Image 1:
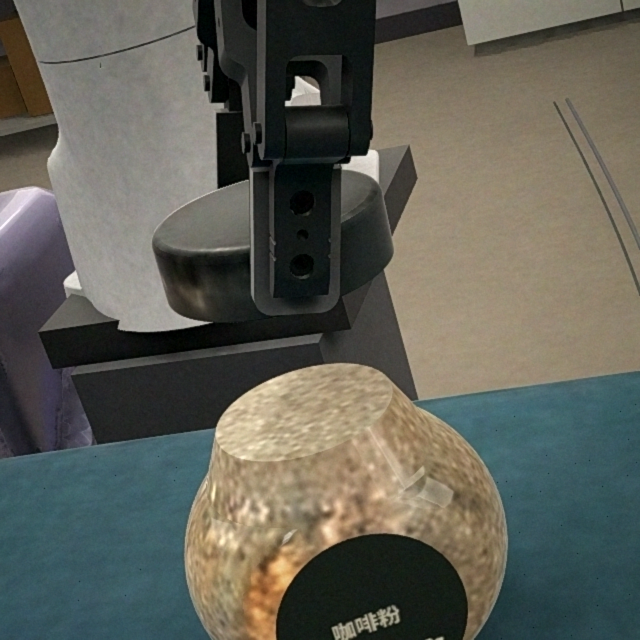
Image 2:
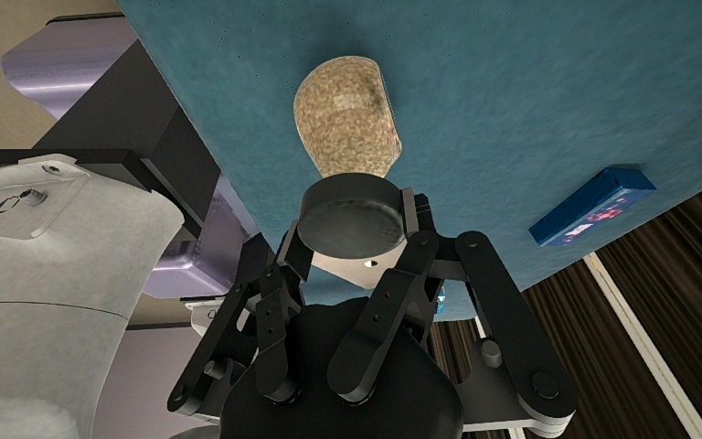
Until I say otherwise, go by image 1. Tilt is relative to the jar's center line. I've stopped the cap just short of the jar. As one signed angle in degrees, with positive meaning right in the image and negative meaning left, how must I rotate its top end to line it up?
-3°

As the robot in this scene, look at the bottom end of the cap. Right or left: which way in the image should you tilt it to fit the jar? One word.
right

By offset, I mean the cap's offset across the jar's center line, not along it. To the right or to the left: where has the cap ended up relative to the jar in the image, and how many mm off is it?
To the right, 5.3 mm

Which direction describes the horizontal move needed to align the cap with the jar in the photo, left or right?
Left

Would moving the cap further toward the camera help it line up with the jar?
Yes

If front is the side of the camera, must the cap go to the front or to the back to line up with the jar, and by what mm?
To the front, 1.4 mm.

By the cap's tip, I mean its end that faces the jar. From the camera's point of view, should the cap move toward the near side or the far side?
Toward the near side.
